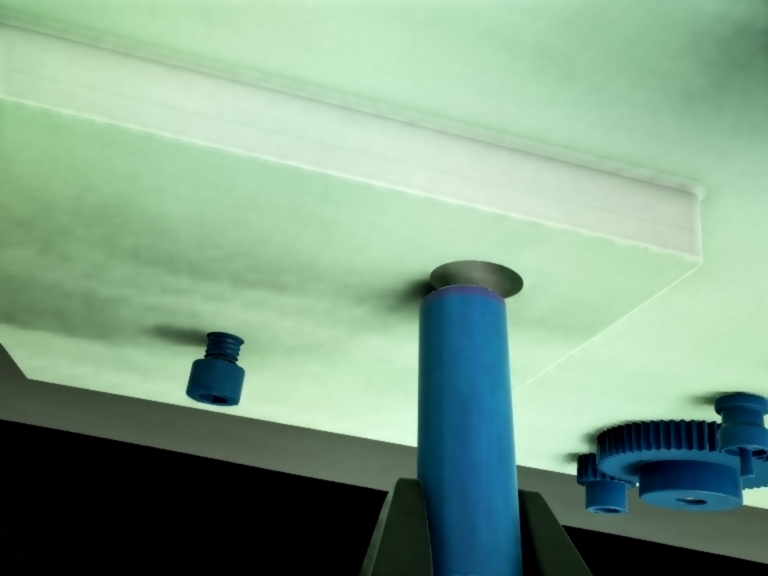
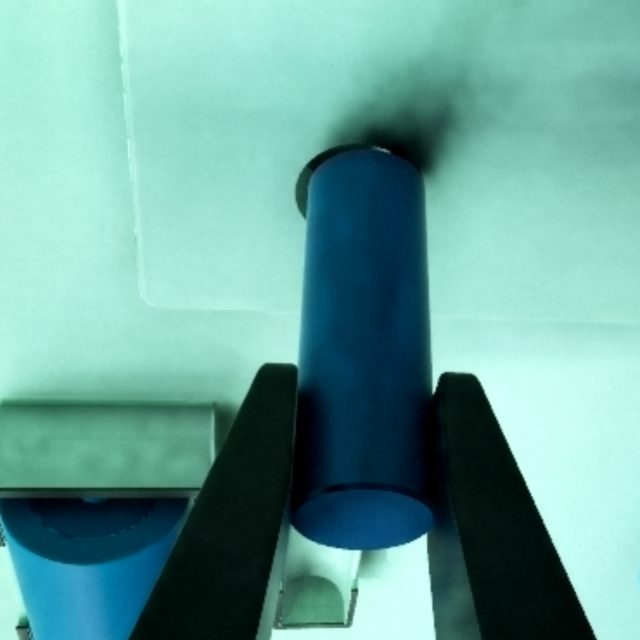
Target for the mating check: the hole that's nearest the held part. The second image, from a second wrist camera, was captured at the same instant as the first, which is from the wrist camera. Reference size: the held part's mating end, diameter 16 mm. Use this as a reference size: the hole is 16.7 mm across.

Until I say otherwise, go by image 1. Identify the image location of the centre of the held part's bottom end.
(462, 306)
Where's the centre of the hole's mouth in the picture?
(475, 282)
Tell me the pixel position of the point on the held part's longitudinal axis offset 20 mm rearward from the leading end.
(464, 407)
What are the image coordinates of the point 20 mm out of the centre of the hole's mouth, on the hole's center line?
(467, 387)
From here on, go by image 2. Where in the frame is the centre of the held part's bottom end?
(367, 189)
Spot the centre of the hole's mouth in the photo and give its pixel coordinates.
(355, 193)
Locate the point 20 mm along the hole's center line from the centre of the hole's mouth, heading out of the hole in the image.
(363, 289)
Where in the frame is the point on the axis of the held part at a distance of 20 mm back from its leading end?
(365, 304)
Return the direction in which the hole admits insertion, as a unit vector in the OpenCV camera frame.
[-0.11, -0.70, 0.71]
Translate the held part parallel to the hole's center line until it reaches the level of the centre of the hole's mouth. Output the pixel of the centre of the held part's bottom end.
(365, 174)
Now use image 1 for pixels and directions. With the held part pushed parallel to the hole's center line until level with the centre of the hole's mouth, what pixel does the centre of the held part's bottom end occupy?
(463, 288)
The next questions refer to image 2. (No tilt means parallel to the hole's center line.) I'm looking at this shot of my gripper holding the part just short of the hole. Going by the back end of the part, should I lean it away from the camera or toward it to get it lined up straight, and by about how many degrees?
Toward the camera, 8°
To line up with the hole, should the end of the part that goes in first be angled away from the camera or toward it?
away
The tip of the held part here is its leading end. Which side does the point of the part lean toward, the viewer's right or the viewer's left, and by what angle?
The viewer's right, 5°
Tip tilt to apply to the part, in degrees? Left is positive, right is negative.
+5°
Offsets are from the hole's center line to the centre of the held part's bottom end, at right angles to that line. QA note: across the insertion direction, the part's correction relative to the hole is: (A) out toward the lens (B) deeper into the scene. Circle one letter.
B
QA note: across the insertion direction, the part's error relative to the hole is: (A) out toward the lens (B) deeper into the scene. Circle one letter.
A
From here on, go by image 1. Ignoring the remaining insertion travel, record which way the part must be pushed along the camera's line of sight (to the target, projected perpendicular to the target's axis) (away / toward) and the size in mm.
Toward, 3.1 mm
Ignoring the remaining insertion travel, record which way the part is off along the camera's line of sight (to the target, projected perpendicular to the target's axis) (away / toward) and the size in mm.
Away, 3.1 mm
